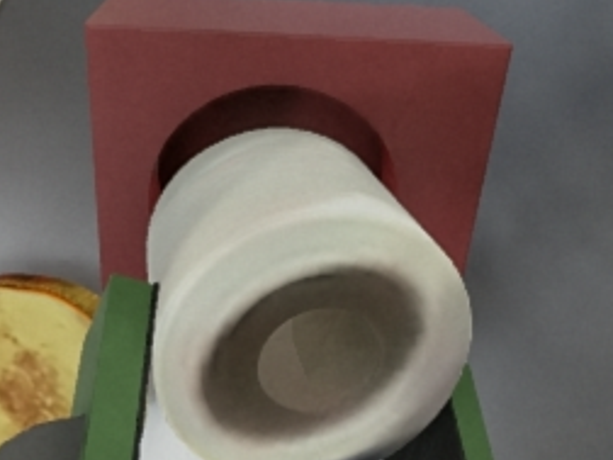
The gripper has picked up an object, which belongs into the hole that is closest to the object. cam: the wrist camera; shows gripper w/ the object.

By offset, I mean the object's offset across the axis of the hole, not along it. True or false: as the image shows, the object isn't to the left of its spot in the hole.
False

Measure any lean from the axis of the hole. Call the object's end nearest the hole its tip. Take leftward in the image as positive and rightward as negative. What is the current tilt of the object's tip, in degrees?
8.7°

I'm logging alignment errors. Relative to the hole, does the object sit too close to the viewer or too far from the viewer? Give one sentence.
It sits too far from the viewer.

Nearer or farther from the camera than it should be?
farther

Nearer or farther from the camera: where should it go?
nearer

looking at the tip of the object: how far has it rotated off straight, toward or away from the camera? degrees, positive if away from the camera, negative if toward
+2.8°

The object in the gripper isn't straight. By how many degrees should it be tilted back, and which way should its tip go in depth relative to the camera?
2.8°, tip toward the camera

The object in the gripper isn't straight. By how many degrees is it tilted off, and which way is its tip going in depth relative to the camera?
2.8°, tip away from the camera
